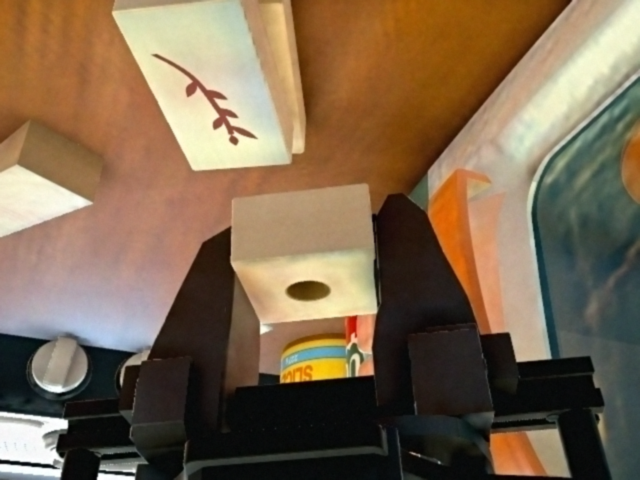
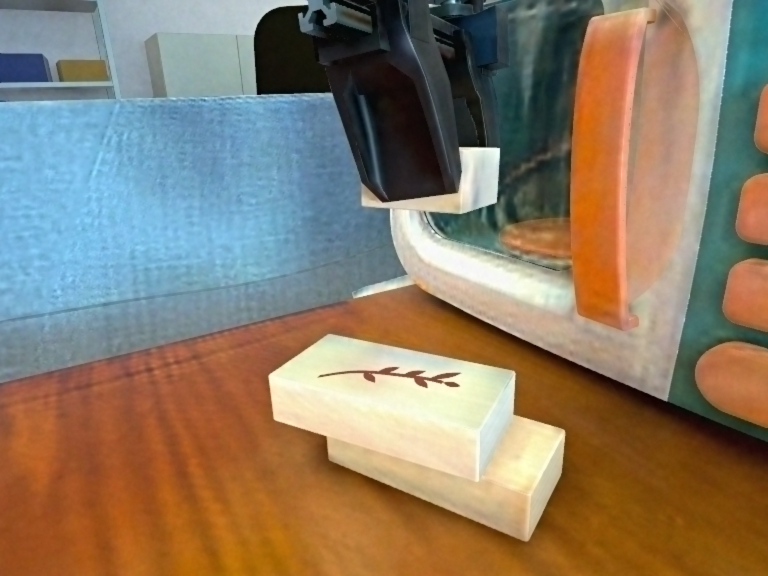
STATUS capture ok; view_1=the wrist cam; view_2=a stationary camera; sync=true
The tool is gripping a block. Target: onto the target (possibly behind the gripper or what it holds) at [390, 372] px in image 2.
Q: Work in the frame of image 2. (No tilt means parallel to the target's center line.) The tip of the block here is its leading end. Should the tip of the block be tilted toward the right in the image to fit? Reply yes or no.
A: yes

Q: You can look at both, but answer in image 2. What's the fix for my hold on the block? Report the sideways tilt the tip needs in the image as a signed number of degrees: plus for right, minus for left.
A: 2°

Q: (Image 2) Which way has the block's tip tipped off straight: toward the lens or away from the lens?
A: Toward the lens, by 4°.

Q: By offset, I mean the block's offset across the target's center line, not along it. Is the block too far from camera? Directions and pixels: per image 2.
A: Yes
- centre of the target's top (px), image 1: [212, 98]
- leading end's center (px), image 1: [309, 227]
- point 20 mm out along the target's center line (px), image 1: [204, 159]
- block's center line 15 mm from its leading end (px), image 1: [311, 286]
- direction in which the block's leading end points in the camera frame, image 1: [-0.04, -0.85, 0.52]
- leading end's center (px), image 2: [431, 204]
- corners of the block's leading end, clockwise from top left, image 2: [360, 206], [407, 197], [497, 202], [461, 214]
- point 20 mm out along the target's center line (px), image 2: [388, 304]
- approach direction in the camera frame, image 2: [0.04, 0.94, 0.33]
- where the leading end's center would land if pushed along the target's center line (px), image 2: [431, 335]
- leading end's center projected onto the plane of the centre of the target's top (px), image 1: [315, 91]
